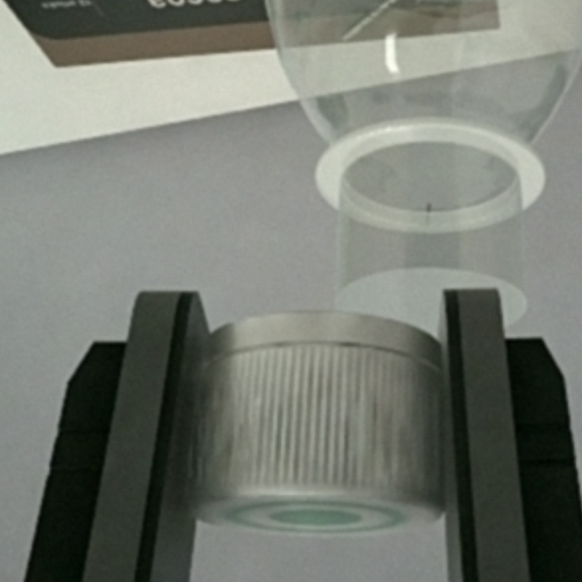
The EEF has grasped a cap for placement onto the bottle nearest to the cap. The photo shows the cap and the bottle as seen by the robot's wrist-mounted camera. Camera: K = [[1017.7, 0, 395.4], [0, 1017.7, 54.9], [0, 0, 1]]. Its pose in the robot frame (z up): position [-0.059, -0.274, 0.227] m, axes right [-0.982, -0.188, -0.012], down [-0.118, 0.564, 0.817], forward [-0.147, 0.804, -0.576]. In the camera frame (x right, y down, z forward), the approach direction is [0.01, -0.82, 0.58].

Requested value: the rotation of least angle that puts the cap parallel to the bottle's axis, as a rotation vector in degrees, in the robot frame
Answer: [1, 0, 0]

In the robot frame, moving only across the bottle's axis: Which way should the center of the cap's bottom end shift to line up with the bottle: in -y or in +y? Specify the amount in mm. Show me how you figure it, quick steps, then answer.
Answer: Move right ≈ 13.5 mm, along [-0.99, -0.17, 0.00]
Move away from the camera ≈ 1.1 mm, along [-0.17, 0.99, 0.00]
y: 13.5 × -0.17 + 1.1 × 0.99 = -1.2 mm
So: -y, 1.2 mm

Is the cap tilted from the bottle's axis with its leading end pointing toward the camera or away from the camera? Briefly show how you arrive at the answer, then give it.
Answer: Leading end at [324, 349]
10 mm back along its center line: [320, 431]
If it were straight, that would be at [319, 431]
The difference has a component of 0.6 px away from the camera
At about 2.29 px/mm, that's 0.6 / 2.29 = 0.3 mm
Its rear end leans asin(0.3 / 10) = 2° that way, so its leading end points toward the camera
So: toward

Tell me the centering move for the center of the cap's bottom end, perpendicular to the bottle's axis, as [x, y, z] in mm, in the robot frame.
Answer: [-13.5, -1.2, 0.0]

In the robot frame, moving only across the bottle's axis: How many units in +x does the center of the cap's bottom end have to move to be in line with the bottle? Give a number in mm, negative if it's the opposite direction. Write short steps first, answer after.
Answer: Move right ≈ 13.5 mm, along [-0.99, -0.17, 0.00]
Move away from the camera ≈ 1.1 mm, along [-0.17, 0.99, 0.00]
x: 13.5 × -0.99 + 1.1 × -0.17 = -13.6 mm
So: -13.6
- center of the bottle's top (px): [430, 307]
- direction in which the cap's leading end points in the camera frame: [0.01, -0.83, 0.55]
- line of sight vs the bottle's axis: 69°
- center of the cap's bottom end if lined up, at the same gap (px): [430, 354]
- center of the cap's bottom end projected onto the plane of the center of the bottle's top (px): [326, 302]
